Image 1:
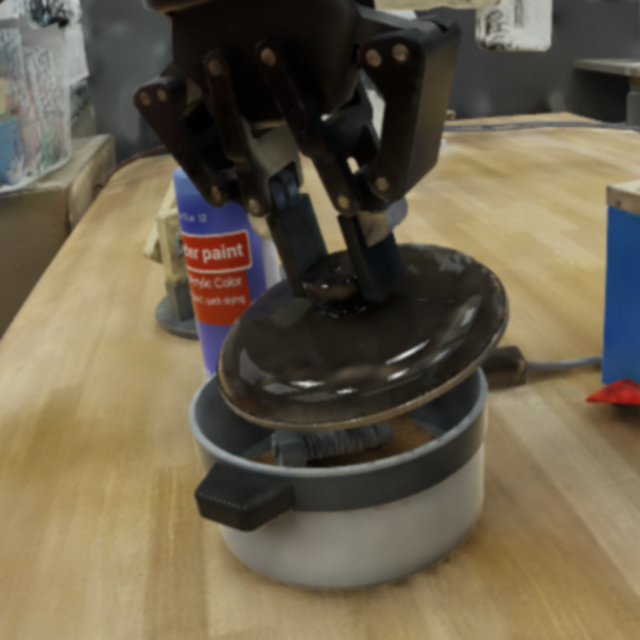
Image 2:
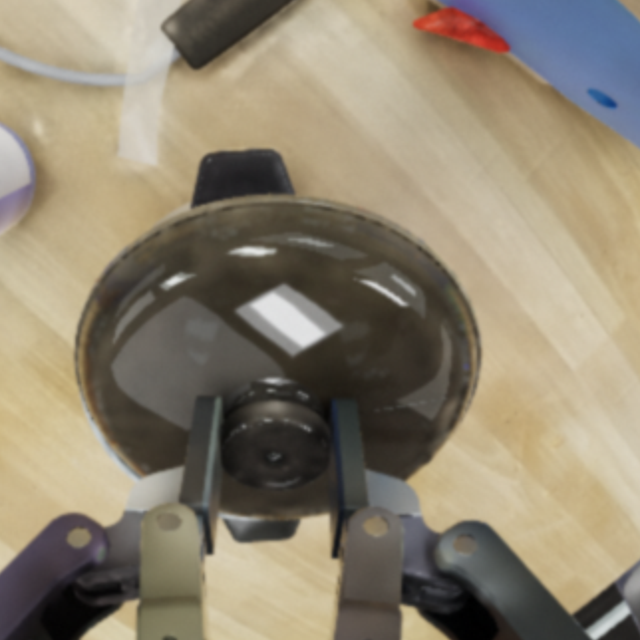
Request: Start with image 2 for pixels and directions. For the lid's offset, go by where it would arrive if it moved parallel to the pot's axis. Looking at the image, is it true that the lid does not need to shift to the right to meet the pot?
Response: Yes

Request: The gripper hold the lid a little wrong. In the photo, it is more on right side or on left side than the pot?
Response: Right side

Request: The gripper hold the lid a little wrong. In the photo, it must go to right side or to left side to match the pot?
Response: Left side

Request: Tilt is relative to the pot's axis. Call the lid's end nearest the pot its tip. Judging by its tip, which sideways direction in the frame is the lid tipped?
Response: Right

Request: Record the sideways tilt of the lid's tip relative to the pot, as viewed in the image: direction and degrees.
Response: Right, 6°

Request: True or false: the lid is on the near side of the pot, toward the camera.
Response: True

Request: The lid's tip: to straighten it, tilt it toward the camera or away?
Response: Away, by 12°.
